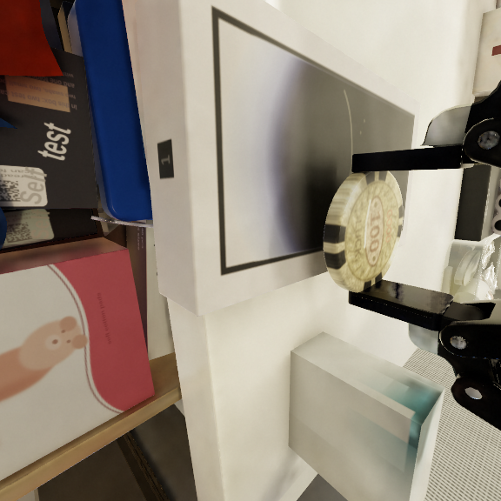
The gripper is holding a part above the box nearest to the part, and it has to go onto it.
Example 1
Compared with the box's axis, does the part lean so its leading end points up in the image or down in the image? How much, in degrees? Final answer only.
Up, 1°
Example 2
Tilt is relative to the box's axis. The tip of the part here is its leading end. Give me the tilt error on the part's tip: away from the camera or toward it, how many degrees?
Away from the camera, 2°
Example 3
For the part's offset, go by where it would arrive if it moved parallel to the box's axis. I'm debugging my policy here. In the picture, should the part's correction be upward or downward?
Upward
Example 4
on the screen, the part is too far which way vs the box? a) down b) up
a
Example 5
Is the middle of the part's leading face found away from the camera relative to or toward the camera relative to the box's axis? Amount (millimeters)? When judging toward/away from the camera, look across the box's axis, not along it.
Toward, 6.2 mm
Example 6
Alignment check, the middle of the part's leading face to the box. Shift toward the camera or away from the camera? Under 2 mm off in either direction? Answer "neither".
Away
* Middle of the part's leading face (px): (361, 230)
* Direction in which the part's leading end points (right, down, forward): [-0.65, -0.17, 0.74]
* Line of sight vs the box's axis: 61°
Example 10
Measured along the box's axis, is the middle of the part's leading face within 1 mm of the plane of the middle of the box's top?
No
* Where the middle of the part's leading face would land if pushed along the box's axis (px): (339, 228)
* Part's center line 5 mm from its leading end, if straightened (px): (371, 231)
